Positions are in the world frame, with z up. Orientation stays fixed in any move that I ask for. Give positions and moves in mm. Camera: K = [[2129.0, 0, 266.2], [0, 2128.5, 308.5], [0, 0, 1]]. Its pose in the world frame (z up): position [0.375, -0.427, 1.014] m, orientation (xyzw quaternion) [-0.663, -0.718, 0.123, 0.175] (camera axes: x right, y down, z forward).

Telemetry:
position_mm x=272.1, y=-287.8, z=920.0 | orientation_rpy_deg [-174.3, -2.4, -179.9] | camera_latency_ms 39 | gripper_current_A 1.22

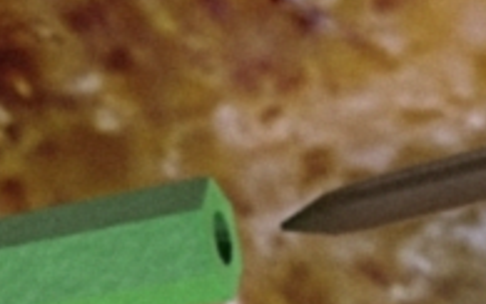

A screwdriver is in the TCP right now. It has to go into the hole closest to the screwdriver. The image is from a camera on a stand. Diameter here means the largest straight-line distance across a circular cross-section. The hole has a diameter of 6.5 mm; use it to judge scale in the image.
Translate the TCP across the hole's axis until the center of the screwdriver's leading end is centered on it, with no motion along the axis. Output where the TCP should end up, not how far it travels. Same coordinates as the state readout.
x=272.0, y=-287.8, z=920.0
